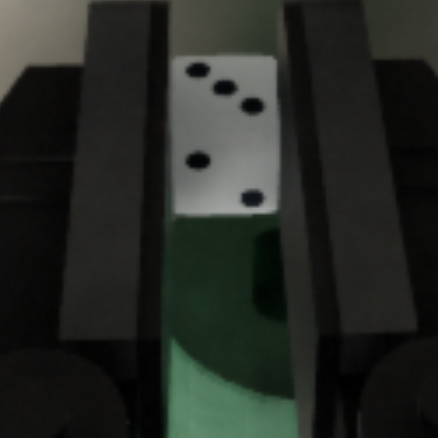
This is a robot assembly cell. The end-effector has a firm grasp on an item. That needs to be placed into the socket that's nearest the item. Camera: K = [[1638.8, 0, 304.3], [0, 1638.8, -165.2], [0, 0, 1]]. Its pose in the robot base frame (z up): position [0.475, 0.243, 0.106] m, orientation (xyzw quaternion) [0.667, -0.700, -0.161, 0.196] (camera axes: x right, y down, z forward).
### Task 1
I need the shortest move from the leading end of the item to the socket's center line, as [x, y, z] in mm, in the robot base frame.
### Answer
[-0.5, -8.9, -2.4]

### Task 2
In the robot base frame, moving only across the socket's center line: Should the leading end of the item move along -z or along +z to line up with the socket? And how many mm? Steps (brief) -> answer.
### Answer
Move right ≈ 8.8 mm, along [-0.05, -1.00, 0.05]
Move to the far side ≈ 2.8 mm, along [0.00, -0.05, -1.00]
z: 8.8 × 0.05 + 2.8 × -1.0 = -2.4 mm
Final answer: -z, 2.4 mm

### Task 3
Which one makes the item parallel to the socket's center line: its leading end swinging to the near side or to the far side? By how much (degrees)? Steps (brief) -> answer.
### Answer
If it were straight, the item would be seen about 49° from end-on
It's seen about 44° from end-on
Its tail end leans 49 - 44 = 5° to the near side, so its leading end points to the far side
Final answer: near side, 5 deg

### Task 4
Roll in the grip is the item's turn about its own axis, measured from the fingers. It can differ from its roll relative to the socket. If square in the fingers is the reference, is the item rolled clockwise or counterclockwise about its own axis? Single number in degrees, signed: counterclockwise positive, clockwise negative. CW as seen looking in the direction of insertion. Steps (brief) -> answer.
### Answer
Across its leading end, its midline runs from (164, 180) to (283, 178)
Square in the fingers, that would run from (164, 180) to (283, 177)
So it's rolled about 1° clockwise
Final answer: -1

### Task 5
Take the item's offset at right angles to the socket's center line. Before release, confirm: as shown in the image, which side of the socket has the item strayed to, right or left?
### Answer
Left

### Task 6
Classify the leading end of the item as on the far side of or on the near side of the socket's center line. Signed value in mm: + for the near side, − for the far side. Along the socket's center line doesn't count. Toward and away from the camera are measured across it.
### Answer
2.8
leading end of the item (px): (224, 179)
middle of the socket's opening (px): (316, 272)
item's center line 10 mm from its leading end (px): (224, 98)
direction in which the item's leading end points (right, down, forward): [-0.03, 0.83, 0.55]
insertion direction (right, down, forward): [-0.02, 0.87, 0.49]
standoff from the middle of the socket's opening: 14.1 mm
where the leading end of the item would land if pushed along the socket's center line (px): (224, 292)
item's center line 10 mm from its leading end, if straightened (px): (224, 92)
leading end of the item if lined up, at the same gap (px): (319, 160)
